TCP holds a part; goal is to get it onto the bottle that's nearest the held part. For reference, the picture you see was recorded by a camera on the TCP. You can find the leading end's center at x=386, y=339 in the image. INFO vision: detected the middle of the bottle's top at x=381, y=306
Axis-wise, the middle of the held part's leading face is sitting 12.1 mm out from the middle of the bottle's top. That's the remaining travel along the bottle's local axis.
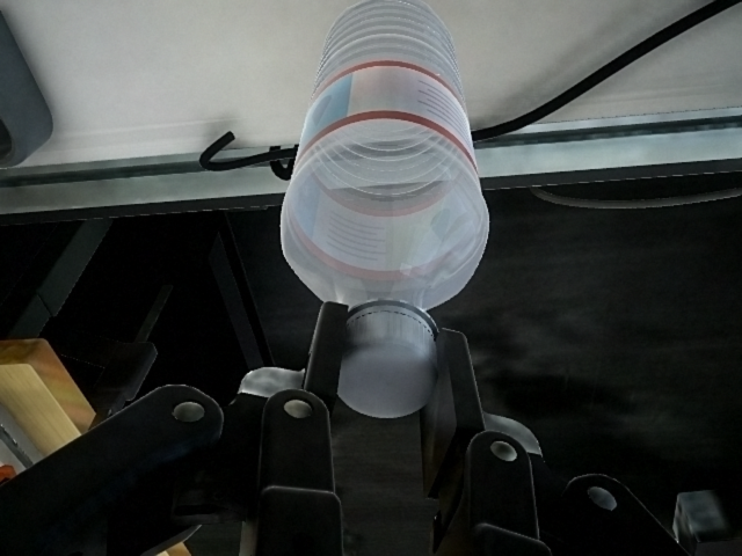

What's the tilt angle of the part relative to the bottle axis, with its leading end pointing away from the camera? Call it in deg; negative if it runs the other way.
7
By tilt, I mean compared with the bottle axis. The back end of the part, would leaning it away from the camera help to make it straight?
Yes
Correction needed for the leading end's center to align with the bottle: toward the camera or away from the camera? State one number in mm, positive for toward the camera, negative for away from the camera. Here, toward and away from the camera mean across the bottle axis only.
0
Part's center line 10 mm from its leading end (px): x=385, y=365
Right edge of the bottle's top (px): x=424, y=307
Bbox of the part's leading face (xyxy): [334, 296, 439, 377]
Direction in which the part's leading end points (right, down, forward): [0.05, -0.56, 0.83]
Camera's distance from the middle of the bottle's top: 16.7 cm
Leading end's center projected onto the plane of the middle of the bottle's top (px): x=387, y=307
